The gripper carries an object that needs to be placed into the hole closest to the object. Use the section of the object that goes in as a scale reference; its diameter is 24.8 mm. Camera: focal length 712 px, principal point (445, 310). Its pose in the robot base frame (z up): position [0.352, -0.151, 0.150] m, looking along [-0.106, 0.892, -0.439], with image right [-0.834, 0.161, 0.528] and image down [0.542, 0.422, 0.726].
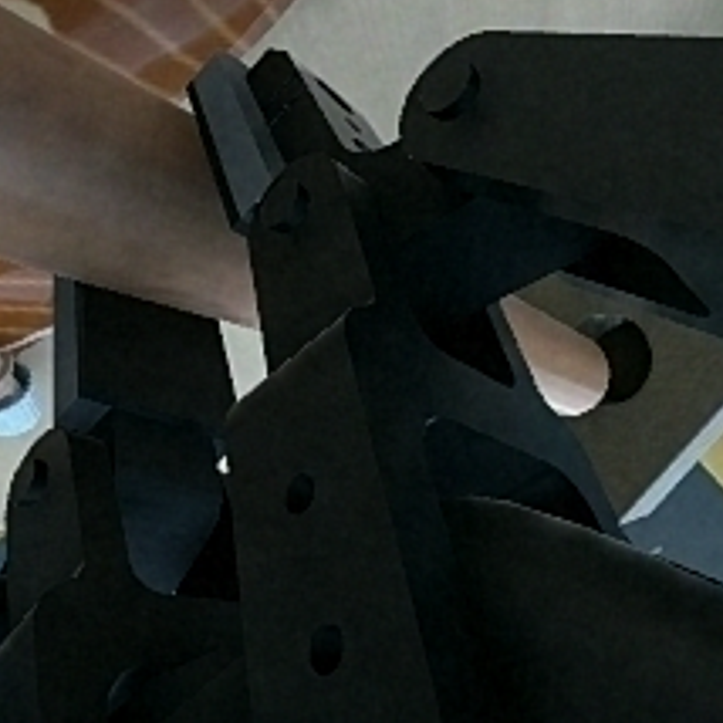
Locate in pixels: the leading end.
(571, 375)
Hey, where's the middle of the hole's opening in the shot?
(606, 358)
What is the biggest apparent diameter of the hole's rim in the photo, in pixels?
91 px
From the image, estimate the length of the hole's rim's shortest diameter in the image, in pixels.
88 px
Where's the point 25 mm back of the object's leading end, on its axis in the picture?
(537, 361)
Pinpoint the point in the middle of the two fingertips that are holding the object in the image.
(201, 204)
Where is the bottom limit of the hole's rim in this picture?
(597, 403)
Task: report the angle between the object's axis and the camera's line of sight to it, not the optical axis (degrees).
23°
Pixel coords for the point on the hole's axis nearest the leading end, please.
(580, 352)
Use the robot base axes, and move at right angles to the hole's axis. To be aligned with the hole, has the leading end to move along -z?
Yes
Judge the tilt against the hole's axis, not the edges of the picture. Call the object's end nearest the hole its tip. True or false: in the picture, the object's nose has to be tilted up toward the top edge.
True
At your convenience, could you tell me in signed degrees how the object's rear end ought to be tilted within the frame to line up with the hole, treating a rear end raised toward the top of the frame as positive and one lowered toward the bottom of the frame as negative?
-5°
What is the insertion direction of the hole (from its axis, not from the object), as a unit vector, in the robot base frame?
[-0.45, 0.89, 0.00]
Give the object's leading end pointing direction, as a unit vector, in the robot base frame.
[-0.39, 0.92, 0.07]
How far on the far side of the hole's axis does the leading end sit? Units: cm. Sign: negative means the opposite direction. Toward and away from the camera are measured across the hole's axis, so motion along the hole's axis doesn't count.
0.17
